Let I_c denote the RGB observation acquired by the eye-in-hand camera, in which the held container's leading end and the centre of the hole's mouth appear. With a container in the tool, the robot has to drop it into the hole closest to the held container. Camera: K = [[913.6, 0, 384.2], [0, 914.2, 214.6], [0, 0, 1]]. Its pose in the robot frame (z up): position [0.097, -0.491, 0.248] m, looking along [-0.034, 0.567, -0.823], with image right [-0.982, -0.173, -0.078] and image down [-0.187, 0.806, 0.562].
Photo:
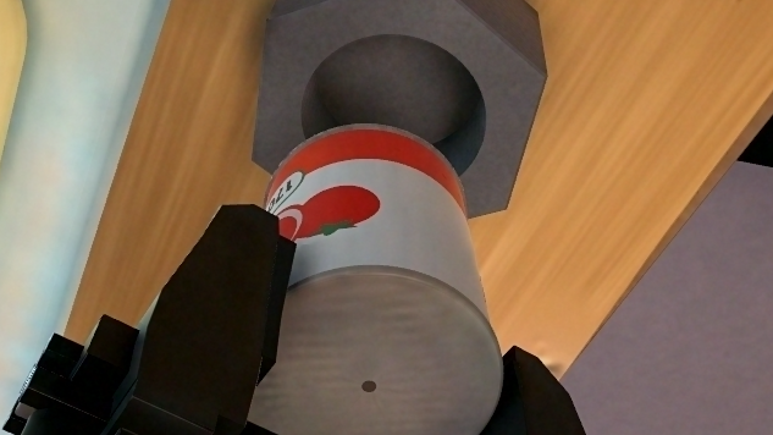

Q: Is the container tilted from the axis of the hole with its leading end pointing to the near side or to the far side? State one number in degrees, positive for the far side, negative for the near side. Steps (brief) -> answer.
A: Leading end at (365, 215)
50 mm back along its center line: (368, 354)
If it were straight, that would be at (338, 372)
The difference has a component of 20.9 px to the near side
At about 4.08 px/mm, that's 20.9 / 4.08 = 5.1 mm
Its back end leans asin(5.1 / 50) = 6° that way, so its leading end points to the far side
Answer: 6
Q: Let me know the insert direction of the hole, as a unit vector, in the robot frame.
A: [0.00, 0.00, -1.00]
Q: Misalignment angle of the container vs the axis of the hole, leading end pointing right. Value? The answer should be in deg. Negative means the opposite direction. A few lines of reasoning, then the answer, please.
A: Leading end at (365, 215)
50 mm back along its center line: (368, 354)
If it were straight, that would be at (338, 372)
The difference has a component of 26.8 px right
At about 5.59 px/mm, that's 26.8 / 5.59 = 4.8 mm
Its back end leans asin(4.8 / 50) = 6° that way, so its leading end points left
Answer: -6
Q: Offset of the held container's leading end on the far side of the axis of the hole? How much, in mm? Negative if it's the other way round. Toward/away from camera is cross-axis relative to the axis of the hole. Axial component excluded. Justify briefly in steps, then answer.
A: Leading end at (365, 215), hole at (393, 121)
Gap along the axis ≈ 37.0 mm
Pushed straight in, it lands at (378, 135)
Its miss has a component of 16.2 px to the far side
Scale that way ≈ 3.41 px/mm
Offset = 16.2 / 3.41 = 4.8 mm
Answer: 4.8
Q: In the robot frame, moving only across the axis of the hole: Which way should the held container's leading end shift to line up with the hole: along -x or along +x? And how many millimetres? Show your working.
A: Move right ≈ 3.0 mm, along [-1.00, -0.04, 0.00]
Move to the far side ≈ -4.8 mm, along [-0.04, 1.00, 0.00]
x: 3.0 × -1.0 + -4.8 × -0.04 = -2.8 mm
Answer: 2.8 mm -x
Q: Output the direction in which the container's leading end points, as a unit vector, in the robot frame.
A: [0.09, 0.11, -0.99]
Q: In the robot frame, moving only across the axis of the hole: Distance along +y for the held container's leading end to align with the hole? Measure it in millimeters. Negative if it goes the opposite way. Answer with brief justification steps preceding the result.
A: Move right ≈ 3.0 mm, along [-1.00, -0.04, 0.00]
Move to the far side ≈ -4.8 mm, along [-0.04, 1.00, 0.00]
y: 3.0 × -0.04 + -4.8 × 1.0 = -4.9 mm
Answer: -4.9
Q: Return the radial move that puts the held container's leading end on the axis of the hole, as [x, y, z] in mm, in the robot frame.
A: [-2.8, -4.9, 0.0]
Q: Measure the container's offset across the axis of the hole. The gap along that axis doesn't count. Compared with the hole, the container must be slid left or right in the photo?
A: Right
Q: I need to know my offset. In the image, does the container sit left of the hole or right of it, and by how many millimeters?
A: Left of it, 3.0 mm
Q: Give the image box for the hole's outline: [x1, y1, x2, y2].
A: [301, 34, 486, 198]
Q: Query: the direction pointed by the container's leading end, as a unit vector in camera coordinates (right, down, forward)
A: [-0.03, -0.49, 0.87]
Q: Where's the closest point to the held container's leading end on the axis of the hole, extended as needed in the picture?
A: (381, 200)
